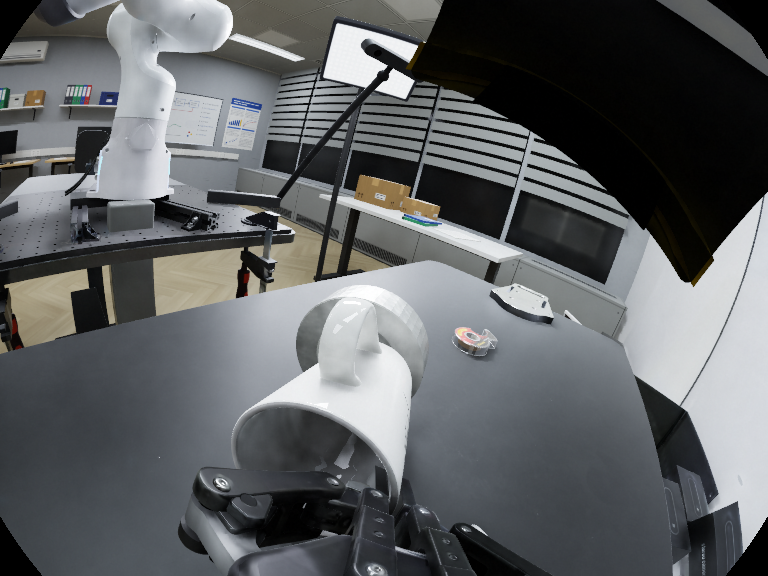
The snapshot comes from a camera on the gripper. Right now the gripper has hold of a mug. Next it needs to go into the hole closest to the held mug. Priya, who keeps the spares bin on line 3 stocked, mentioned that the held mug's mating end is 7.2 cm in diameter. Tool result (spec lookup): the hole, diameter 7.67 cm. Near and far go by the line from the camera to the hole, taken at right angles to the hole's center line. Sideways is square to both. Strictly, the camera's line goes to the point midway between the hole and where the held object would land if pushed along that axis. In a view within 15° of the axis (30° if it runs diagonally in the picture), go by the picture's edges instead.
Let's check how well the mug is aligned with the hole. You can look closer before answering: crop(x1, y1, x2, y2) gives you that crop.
crop(210, 200, 490, 480)
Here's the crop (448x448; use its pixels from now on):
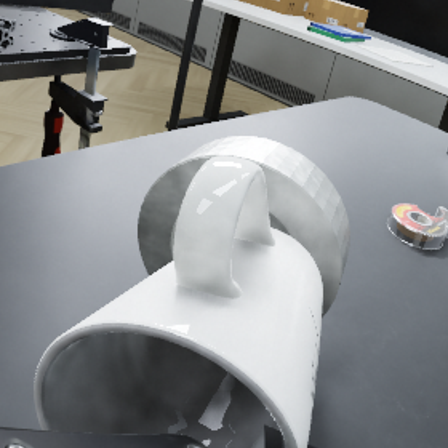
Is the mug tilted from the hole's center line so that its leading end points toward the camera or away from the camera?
away
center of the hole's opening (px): (232, 258)
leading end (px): (255, 288)
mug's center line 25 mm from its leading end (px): (243, 308)
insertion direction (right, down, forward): [0.26, -0.28, 0.92]
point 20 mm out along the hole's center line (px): (219, 277)
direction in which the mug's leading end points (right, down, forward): [0.19, -0.10, 0.98]
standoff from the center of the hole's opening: 21.1 mm
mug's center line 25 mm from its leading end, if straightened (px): (239, 316)
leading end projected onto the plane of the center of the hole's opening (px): (267, 267)
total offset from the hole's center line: 20.2 mm
